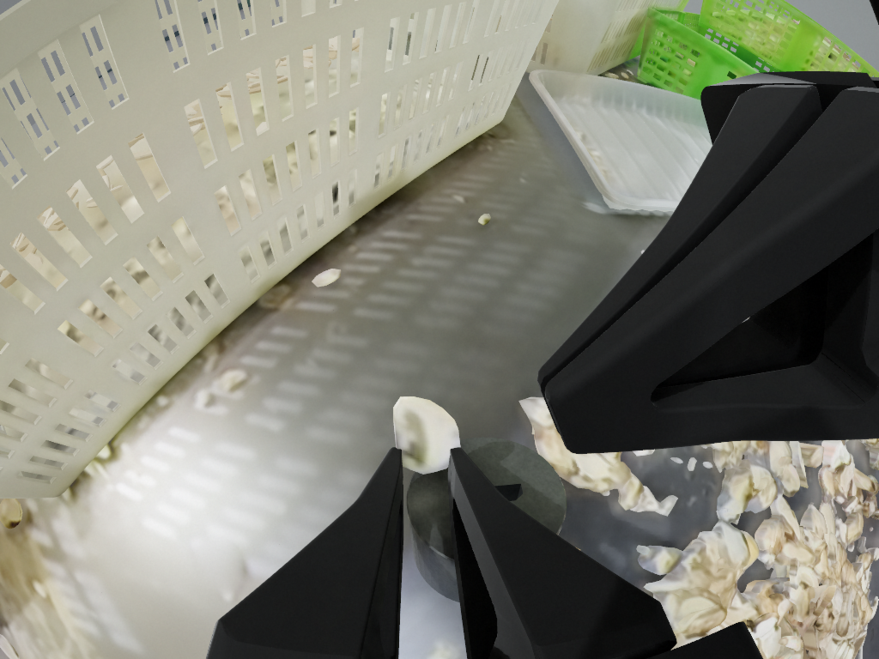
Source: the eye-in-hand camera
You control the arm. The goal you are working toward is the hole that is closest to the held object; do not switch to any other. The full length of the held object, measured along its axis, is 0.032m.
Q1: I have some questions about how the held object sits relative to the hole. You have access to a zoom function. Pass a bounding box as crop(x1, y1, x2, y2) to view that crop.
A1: crop(310, 370, 570, 630)
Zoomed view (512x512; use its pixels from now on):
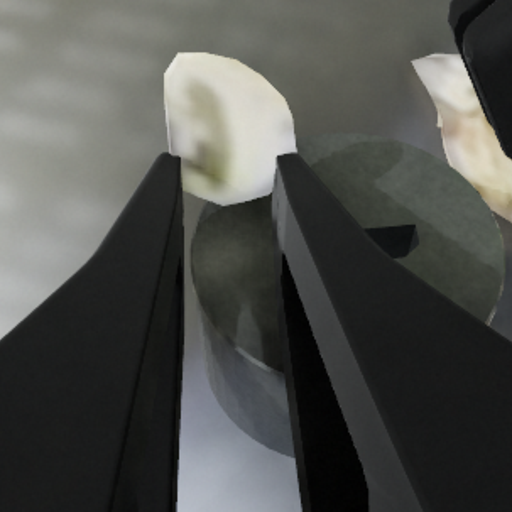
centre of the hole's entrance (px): (350, 246)
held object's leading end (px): (243, 199)
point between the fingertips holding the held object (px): (227, 183)
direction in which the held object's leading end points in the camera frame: [0.12, 0.82, 0.57]
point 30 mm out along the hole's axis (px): (367, 116)
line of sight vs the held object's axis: 36°
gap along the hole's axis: 7.9 mm
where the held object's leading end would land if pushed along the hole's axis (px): (243, 229)
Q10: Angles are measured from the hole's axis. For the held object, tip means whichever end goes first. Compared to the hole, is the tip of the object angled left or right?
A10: Right.
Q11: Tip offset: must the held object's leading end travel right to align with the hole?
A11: yes
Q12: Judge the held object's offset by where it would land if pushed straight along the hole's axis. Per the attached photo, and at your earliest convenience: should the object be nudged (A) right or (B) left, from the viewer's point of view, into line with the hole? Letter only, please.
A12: A
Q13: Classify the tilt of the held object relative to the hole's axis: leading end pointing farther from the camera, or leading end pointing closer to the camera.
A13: farther
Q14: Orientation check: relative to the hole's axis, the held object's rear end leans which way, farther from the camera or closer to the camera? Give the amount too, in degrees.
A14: 2° closer
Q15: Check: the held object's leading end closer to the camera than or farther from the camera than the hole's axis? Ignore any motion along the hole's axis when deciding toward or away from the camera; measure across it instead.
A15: farther
